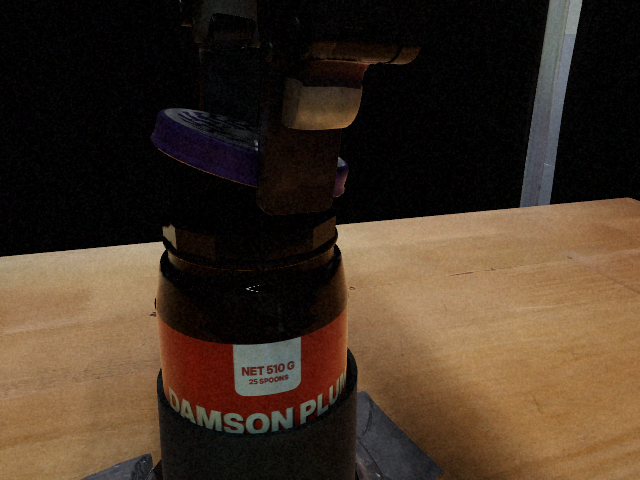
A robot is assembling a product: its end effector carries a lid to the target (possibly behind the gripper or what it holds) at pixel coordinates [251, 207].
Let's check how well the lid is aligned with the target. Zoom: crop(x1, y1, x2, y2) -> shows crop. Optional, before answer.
crop(0, 20, 360, 380)
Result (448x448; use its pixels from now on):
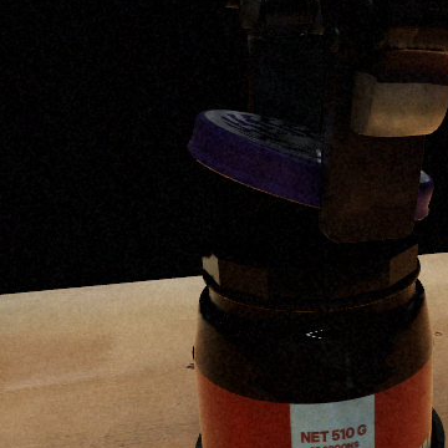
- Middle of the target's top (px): (312, 232)
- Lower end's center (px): (312, 179)
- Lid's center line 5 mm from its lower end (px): (316, 161)
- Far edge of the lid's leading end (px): (310, 159)
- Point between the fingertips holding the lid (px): (319, 211)
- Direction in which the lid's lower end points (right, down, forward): [-0.29, 0.91, 0.28]
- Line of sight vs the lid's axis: 79.5 degrees
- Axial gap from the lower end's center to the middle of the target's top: 15 mm
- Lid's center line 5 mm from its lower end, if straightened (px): (311, 161)
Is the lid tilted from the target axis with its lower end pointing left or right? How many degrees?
Left, 16.4 degrees
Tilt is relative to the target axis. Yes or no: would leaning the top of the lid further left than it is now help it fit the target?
yes
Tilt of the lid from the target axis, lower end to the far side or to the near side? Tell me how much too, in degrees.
Near side, 2.1 degrees
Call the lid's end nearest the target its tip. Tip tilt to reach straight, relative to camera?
2.1° away from the camera.
